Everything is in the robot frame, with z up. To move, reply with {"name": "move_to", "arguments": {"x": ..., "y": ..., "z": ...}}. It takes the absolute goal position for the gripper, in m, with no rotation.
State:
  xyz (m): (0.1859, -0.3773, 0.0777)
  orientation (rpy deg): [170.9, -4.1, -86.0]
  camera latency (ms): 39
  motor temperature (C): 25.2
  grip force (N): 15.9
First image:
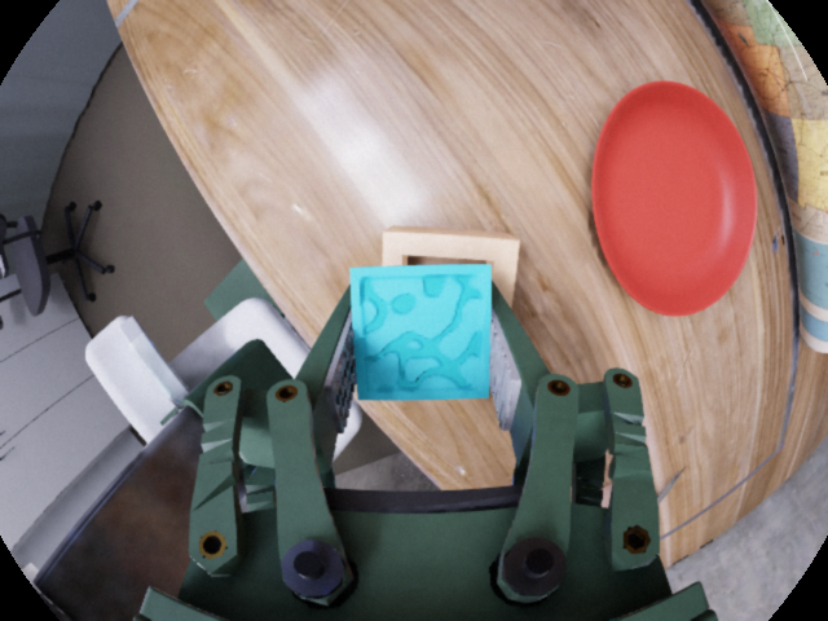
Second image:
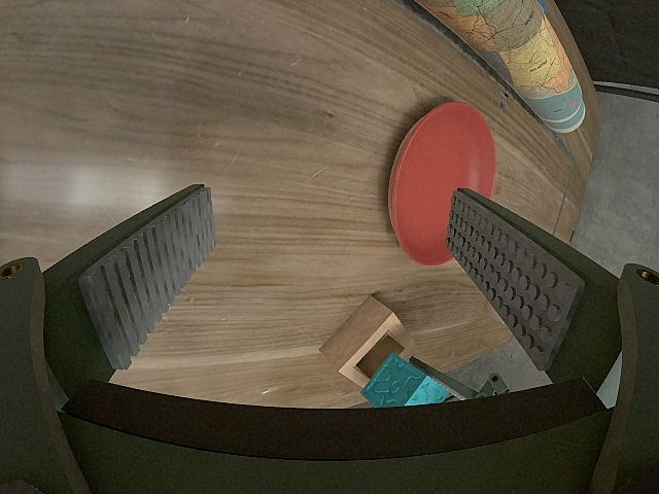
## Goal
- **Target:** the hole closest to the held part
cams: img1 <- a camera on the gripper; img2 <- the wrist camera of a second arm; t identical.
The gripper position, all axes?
(0.1859, -0.3773, 0.0777)
